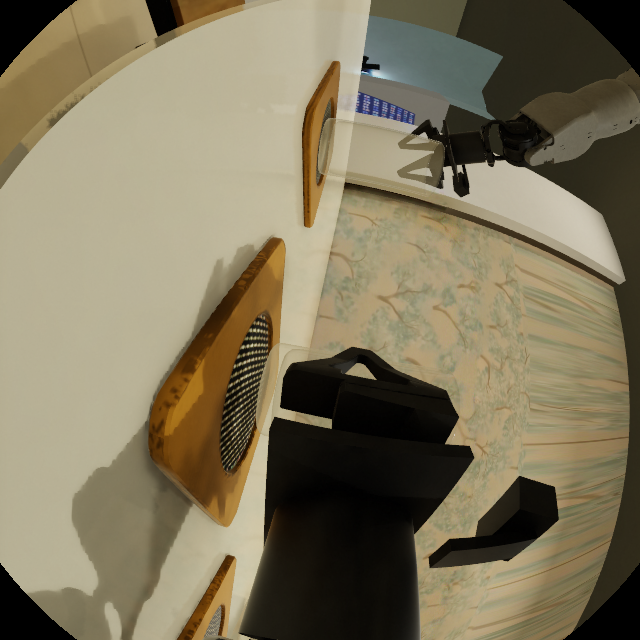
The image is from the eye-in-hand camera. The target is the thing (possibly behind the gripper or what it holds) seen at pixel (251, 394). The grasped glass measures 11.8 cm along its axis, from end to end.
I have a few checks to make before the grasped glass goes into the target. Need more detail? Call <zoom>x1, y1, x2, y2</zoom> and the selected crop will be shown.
<zoom>110, 220, 400, 510</zoom>
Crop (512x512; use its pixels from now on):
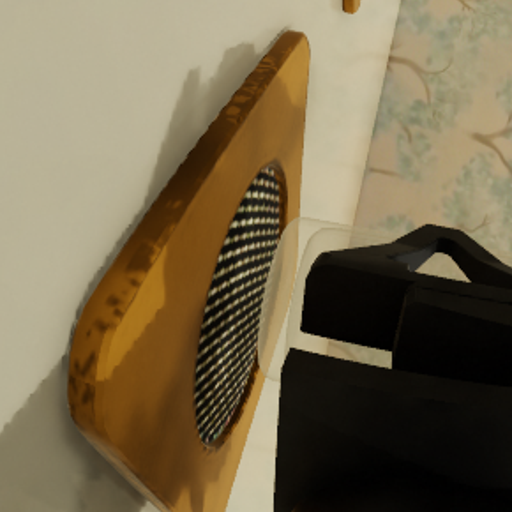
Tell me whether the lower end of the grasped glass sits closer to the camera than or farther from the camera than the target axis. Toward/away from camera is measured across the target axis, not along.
Farther
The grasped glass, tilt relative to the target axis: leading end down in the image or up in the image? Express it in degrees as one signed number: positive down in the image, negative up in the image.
1
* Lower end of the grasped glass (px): (278, 296)
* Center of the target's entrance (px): (249, 308)
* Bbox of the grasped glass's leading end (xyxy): [255, 218, 296, 374]
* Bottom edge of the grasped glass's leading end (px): (263, 373)
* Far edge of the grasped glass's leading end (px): (289, 300)
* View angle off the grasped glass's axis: 80°
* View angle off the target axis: 78°
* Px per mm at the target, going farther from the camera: 0.6
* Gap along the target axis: 5.4 mm
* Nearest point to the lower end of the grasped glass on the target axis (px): (265, 312)
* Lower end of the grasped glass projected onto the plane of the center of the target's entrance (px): (264, 293)
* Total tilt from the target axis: 1°
